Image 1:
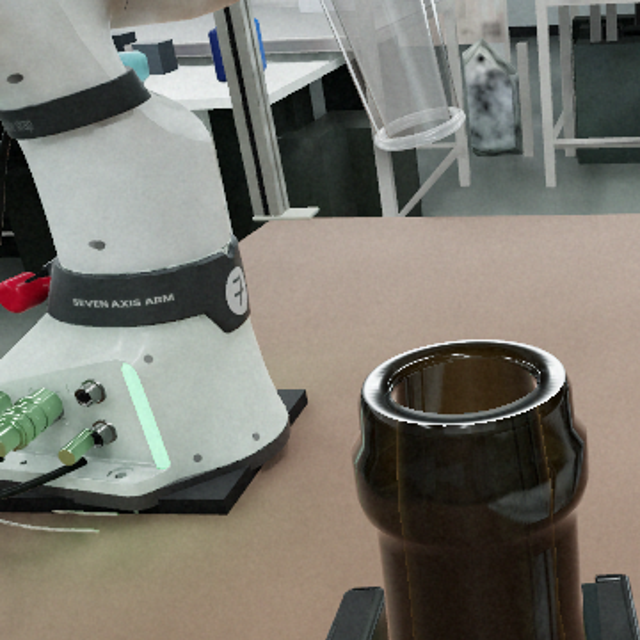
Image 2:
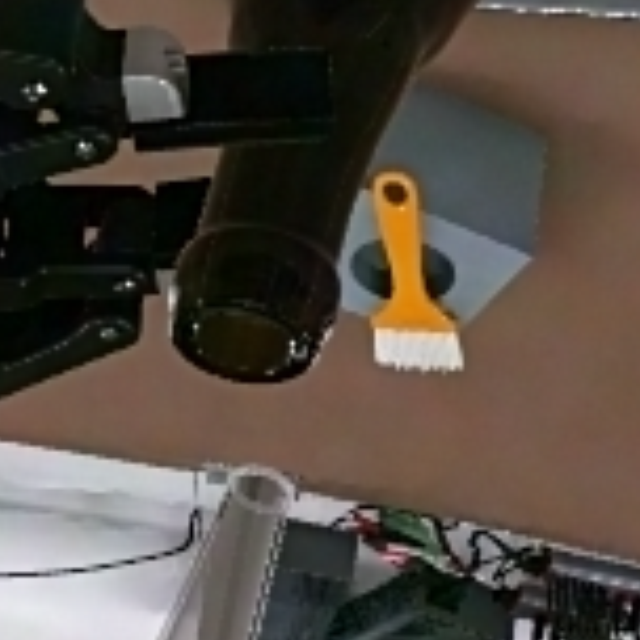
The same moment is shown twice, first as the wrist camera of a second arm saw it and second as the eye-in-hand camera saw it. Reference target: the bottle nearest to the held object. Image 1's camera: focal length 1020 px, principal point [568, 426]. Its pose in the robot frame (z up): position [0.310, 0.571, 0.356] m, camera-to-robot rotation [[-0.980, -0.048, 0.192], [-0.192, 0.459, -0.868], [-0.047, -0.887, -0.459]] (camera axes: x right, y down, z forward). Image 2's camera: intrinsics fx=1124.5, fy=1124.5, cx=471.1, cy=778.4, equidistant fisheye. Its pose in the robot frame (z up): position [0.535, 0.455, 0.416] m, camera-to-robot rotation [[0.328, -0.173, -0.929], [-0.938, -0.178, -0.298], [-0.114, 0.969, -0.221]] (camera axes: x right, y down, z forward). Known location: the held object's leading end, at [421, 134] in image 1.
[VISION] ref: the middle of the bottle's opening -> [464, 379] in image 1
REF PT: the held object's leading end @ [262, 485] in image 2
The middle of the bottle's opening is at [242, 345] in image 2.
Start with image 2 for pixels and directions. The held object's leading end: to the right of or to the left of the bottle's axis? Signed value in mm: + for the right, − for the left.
9
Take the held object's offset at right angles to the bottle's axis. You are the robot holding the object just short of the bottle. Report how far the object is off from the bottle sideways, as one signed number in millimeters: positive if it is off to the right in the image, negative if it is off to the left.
+9 mm
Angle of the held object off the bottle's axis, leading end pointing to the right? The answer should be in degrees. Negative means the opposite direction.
7.3
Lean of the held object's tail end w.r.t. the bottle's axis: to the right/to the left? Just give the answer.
left
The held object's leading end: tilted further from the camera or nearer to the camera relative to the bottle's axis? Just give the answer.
further
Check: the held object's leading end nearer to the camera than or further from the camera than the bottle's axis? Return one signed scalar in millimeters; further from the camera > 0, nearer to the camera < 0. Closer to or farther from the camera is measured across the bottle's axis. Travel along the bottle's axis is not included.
-5
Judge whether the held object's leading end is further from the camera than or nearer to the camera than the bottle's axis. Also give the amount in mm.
5 mm nearer
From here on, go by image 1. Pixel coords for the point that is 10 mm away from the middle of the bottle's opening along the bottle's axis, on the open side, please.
[457, 310]
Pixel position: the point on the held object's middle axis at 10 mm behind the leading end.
[396, 57]
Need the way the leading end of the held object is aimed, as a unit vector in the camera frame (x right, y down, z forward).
[0.24, 0.81, 0.53]
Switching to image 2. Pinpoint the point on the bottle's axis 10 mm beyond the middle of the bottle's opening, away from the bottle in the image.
[231, 389]
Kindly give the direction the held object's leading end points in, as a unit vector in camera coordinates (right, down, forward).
[0.18, -0.89, 0.41]
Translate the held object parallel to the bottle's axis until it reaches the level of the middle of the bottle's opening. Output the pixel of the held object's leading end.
[293, 341]
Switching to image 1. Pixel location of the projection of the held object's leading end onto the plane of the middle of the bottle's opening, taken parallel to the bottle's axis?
[445, 352]
